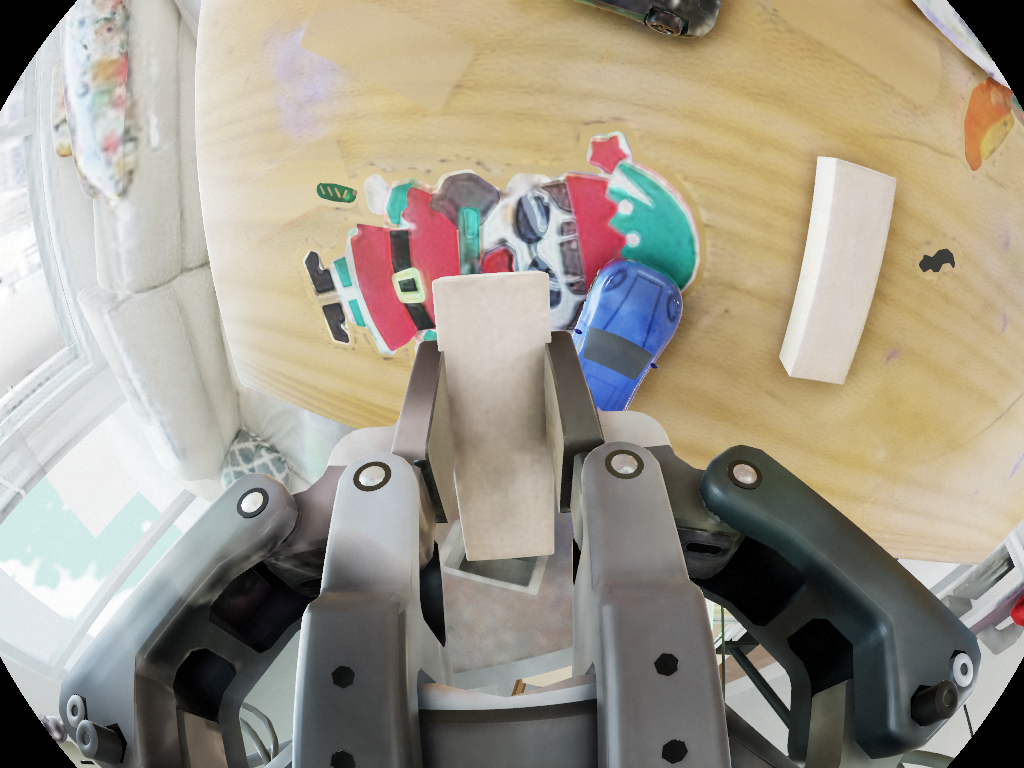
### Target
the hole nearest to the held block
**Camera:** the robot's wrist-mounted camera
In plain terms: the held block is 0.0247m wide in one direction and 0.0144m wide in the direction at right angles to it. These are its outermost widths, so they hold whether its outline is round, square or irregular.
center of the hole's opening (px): [493, 555]
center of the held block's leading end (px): [509, 542]
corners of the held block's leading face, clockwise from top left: [468, 530], [547, 524], [554, 555], [466, 561]
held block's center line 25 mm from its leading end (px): [504, 471]
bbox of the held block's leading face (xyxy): [466, 524, 554, 561]
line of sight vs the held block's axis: 49 deg
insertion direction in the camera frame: [0.04, 0.84, 0.55]
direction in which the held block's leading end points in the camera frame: [0.05, 0.95, 0.32]
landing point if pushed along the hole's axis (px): [510, 558]
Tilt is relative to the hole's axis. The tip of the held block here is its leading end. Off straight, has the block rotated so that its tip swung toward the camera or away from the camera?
Toward the camera
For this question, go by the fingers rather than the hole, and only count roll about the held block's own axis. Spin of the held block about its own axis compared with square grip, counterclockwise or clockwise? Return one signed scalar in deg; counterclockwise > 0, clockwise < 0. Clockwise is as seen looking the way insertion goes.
2
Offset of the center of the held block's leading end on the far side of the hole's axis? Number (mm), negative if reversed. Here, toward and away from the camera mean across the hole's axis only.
-1.9
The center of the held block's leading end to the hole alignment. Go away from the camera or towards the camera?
away
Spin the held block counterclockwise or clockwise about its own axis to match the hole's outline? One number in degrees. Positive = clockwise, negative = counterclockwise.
21
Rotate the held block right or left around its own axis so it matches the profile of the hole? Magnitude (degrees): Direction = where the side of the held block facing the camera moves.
21 deg left
